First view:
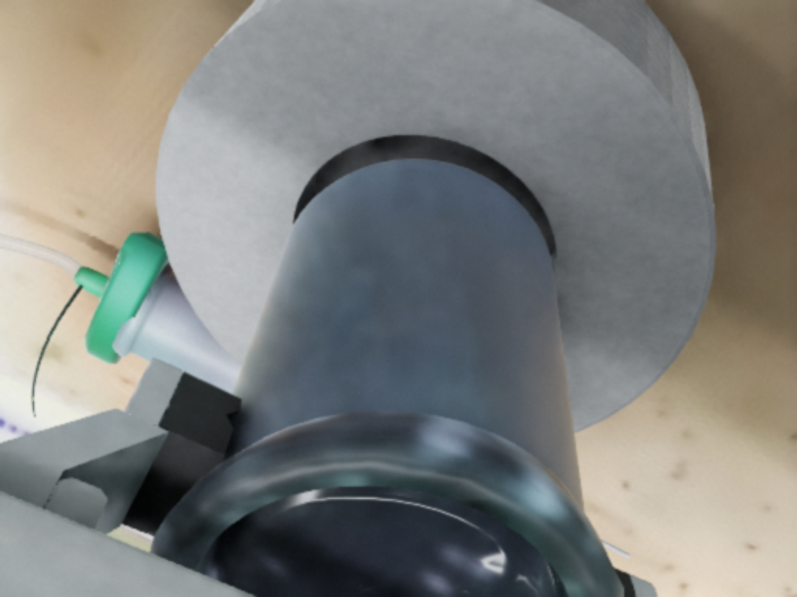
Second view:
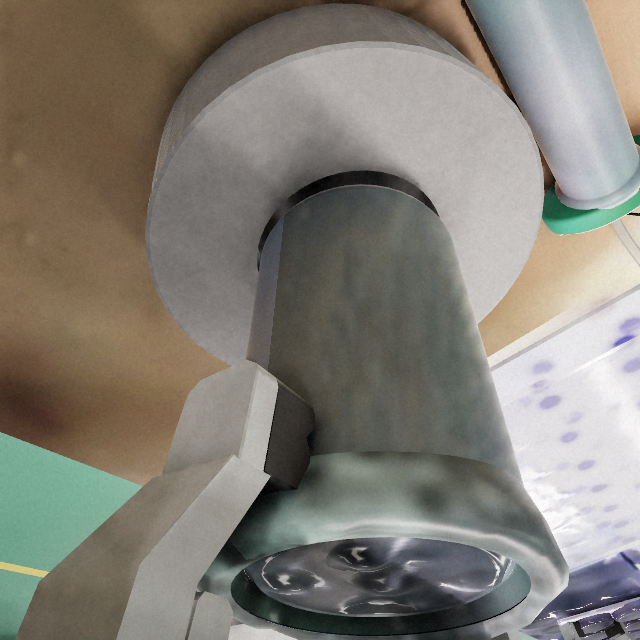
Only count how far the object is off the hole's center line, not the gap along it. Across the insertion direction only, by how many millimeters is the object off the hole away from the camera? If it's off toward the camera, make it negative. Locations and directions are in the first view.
+1.5 mm

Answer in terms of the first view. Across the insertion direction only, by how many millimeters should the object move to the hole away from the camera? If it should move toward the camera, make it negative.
-1.5 mm

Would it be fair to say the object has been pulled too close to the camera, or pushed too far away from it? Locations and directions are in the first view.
pushed

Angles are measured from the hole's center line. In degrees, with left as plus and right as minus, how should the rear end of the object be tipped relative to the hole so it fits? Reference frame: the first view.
+6°

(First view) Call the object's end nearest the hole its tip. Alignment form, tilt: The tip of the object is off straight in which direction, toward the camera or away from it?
The tip is off straight by 7° away from the camera.

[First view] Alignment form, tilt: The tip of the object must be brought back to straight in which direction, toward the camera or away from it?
The tip must be brought back 7° toward the camera.
